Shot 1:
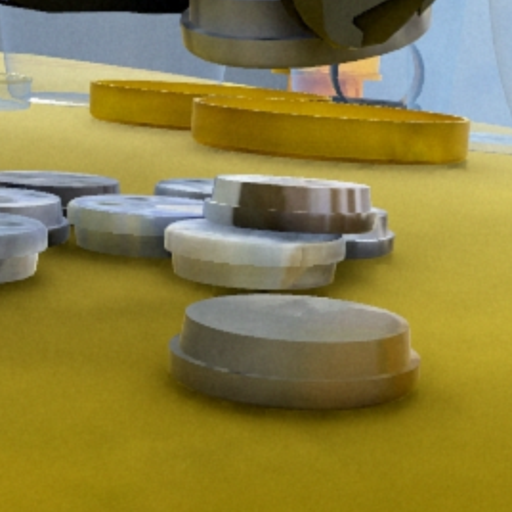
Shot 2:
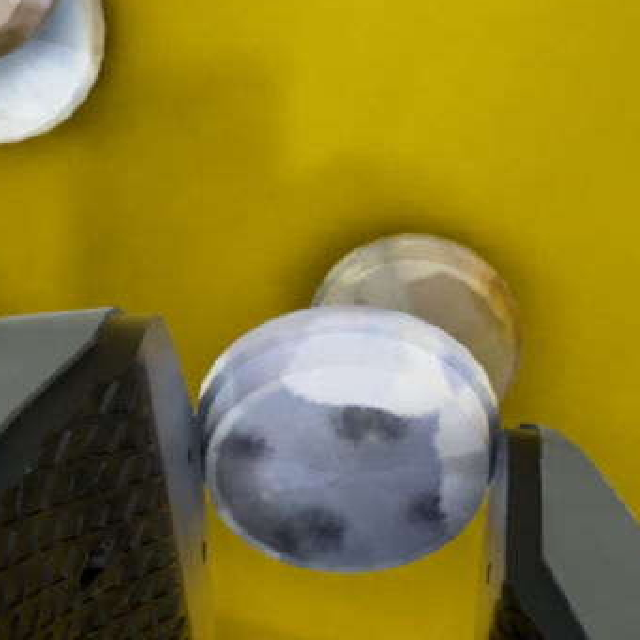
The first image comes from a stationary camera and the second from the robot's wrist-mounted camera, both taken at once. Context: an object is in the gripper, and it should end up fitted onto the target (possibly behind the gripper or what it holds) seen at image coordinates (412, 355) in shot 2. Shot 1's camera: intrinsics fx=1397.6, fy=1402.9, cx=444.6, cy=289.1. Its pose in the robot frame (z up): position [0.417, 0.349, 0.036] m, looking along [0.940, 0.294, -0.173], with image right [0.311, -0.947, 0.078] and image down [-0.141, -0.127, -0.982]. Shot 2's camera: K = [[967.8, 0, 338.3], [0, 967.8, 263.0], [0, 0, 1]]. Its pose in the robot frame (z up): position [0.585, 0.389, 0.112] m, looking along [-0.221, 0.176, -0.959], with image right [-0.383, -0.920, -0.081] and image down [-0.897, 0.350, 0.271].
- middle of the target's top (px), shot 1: x=298, y=315
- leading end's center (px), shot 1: x=309, y=34
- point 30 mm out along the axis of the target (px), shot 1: x=316, y=19
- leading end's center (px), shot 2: x=346, y=423
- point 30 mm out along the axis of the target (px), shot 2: x=409, y=482
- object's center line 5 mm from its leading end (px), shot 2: x=346, y=464
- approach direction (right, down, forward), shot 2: [0.08, -0.27, 0.96]
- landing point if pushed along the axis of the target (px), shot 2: x=364, y=317
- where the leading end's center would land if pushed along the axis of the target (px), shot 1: x=293, y=302

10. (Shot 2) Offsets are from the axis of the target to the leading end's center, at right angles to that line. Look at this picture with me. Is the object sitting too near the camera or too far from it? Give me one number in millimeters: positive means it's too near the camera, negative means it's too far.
+4 mm

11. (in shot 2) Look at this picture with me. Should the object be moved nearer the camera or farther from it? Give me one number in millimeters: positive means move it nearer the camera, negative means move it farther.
-4 mm

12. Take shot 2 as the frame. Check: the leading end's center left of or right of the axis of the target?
left

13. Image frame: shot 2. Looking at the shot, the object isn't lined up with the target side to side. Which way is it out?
Left

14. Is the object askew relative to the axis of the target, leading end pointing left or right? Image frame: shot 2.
left

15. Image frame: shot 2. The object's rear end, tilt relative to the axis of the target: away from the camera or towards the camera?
away

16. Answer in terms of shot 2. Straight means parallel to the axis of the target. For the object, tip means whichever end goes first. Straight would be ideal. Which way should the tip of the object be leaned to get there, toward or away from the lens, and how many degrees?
Away from the lens, 16°
